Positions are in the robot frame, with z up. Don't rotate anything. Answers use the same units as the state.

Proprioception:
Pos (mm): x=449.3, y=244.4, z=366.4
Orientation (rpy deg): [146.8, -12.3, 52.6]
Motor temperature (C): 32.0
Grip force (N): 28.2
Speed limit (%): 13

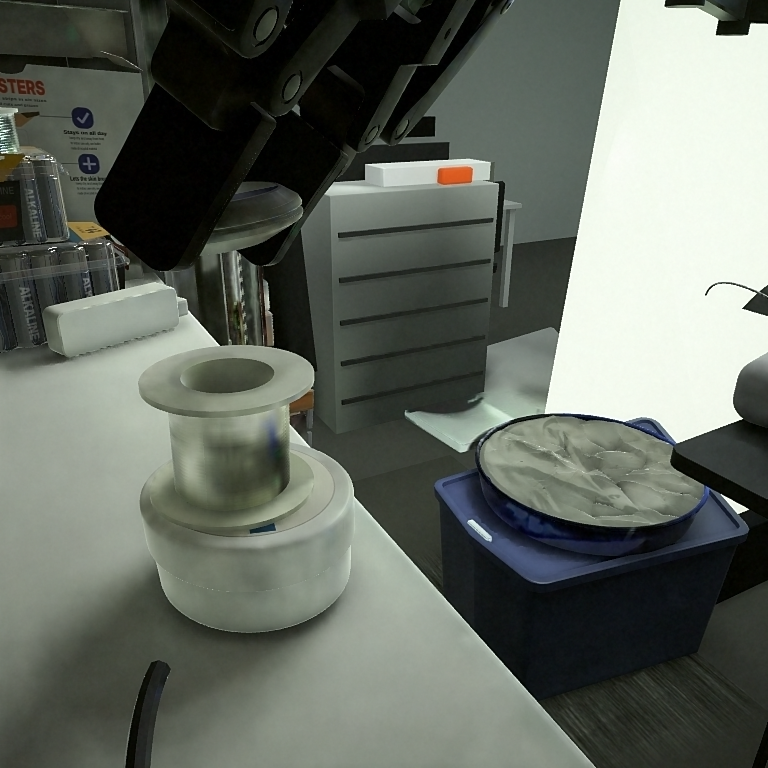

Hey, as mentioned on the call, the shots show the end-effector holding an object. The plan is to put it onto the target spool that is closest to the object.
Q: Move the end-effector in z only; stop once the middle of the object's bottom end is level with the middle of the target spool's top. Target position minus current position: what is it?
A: x=0.0, y=0.0, z=-33.8

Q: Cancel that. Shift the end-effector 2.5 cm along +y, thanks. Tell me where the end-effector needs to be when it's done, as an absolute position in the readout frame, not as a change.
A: x=449.3, y=269.4, z=366.4
